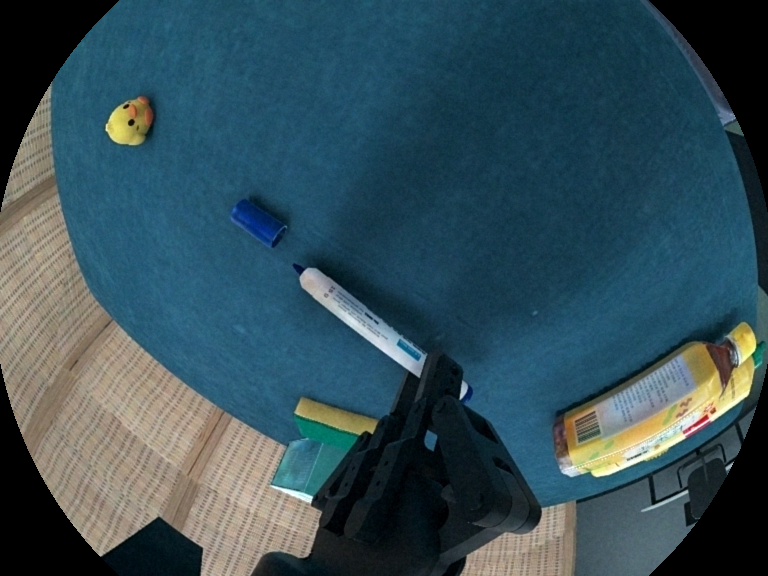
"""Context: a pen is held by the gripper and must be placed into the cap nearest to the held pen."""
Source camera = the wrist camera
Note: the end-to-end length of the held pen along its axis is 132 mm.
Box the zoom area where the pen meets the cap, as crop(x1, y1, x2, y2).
crop(250, 200, 350, 300)
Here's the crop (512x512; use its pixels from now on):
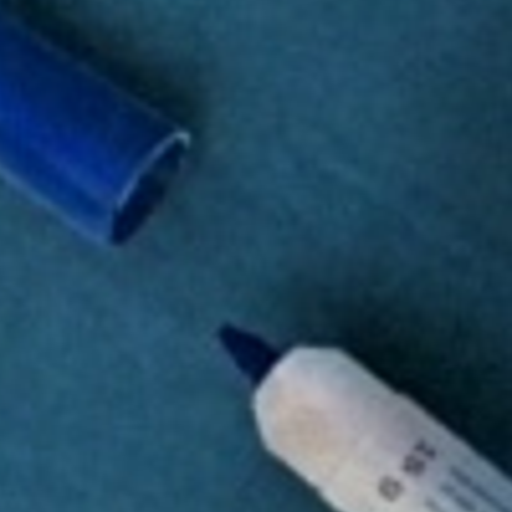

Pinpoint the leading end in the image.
[221, 330]

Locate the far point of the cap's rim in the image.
[159, 201]

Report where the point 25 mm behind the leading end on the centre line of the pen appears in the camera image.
[396, 473]

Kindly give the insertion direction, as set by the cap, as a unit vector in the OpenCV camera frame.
[-0.82, -0.55, -0.18]

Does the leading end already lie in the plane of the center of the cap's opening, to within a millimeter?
No

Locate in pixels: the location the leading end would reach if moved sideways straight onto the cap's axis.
[257, 265]

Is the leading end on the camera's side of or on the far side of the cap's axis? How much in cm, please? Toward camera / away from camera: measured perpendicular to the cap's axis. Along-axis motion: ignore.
Can't tell exactly from this view: somewhere between 0.1 cm to the far side and 1.1 cm to the far side. I'd look again from closer, or from another side.

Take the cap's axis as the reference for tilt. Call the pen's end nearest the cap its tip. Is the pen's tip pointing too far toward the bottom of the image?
No

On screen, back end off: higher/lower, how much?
Lower, 5°
